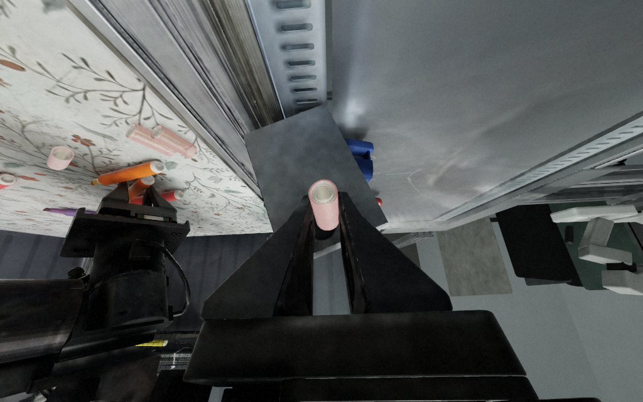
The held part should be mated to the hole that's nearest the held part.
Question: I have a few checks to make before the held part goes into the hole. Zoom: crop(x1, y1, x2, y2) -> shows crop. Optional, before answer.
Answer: crop(270, 170, 370, 270)
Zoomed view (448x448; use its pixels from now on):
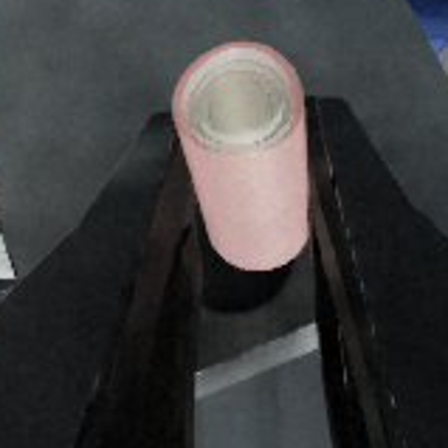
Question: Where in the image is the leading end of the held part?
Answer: (258, 221)
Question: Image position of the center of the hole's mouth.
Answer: (232, 251)
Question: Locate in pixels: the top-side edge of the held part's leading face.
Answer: (258, 175)
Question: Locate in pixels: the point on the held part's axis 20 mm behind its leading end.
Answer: (248, 158)
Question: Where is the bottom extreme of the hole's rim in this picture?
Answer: (232, 313)
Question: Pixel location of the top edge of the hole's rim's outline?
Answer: (232, 192)
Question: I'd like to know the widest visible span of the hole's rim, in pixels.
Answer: 123
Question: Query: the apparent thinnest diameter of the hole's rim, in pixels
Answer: 120
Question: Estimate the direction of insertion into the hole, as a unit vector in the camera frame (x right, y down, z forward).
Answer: [0.08, 0.32, 0.94]
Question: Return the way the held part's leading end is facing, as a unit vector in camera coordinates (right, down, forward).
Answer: [0.09, 0.48, 0.87]
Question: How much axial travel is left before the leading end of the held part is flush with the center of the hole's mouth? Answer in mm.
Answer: Can't tell exactly when looking along the axis: roughly 1 to 16 mm. A side view would help.
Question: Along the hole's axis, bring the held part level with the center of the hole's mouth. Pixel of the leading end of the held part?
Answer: (260, 231)
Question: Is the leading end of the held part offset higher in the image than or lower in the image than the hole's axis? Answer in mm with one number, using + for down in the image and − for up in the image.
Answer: -3.0
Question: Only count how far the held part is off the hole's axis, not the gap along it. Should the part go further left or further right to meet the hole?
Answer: left
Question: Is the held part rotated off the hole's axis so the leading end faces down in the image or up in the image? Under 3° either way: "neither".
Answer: down
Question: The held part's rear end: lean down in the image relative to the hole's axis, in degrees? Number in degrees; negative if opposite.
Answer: -10
